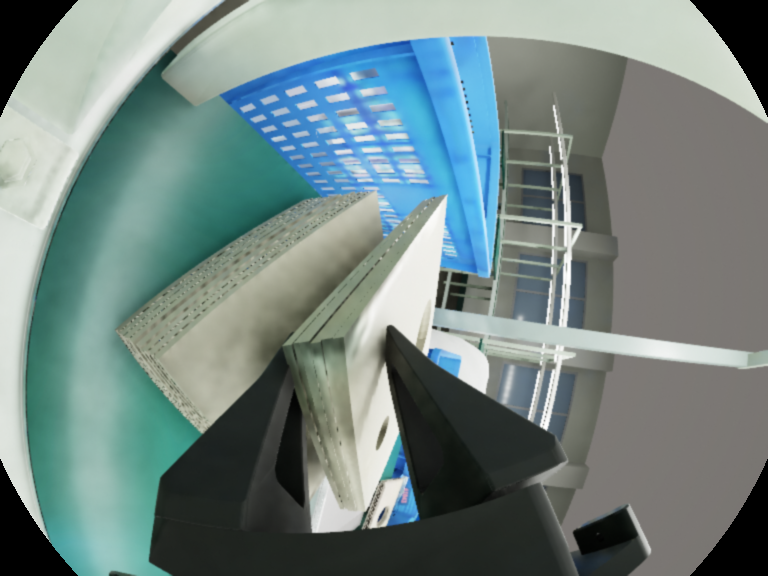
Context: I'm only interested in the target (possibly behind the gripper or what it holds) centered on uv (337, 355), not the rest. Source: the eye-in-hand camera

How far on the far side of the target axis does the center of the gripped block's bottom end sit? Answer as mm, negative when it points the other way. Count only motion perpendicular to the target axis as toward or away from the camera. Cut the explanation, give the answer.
14.7
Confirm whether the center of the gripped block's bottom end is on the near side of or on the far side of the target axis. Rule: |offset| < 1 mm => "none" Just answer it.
far side
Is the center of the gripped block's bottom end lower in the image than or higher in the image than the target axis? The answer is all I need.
higher
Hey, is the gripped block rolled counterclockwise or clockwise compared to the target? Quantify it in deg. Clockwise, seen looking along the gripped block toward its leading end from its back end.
5 deg clockwise
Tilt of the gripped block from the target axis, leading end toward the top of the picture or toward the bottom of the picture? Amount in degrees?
1 deg up
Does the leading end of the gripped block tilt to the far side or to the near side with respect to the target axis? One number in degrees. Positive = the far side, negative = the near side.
-8
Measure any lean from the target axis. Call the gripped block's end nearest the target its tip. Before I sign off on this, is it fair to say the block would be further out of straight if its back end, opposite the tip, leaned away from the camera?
Yes
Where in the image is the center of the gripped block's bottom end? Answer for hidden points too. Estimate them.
(383, 353)
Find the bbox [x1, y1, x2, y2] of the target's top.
[157, 189, 399, 505]
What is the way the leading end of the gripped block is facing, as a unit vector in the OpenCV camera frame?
[-0.94, -0.19, 0.28]
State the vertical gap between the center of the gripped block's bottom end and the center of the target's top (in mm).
24.9
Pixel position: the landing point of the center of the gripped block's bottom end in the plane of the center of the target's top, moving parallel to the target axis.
(351, 345)
